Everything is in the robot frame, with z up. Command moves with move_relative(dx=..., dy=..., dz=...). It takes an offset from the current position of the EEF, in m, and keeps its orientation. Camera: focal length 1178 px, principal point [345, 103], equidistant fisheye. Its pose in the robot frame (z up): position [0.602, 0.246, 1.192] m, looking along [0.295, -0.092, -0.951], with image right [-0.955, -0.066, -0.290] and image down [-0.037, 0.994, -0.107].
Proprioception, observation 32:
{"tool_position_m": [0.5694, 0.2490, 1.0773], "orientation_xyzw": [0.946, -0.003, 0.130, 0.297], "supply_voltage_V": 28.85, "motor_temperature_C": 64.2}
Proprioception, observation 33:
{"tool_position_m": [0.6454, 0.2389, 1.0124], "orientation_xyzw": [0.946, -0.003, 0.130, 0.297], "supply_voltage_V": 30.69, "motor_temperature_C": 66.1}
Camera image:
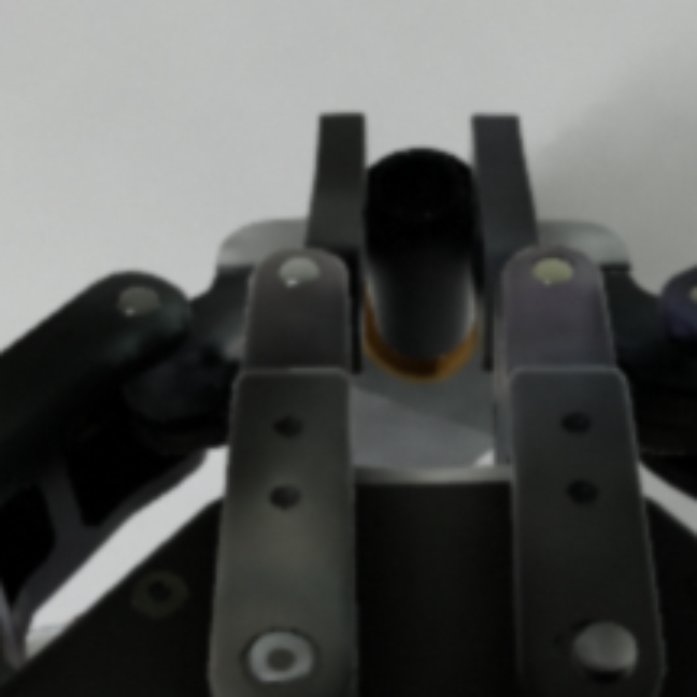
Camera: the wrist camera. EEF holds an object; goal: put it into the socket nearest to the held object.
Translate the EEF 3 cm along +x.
move_relative(dx=0.0300, dy=0.0000, dz=0.0000)
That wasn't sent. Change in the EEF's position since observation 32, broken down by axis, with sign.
[0.0760, -0.0101, -0.0649]
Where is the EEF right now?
[0.6454, 0.2389, 1.0124]
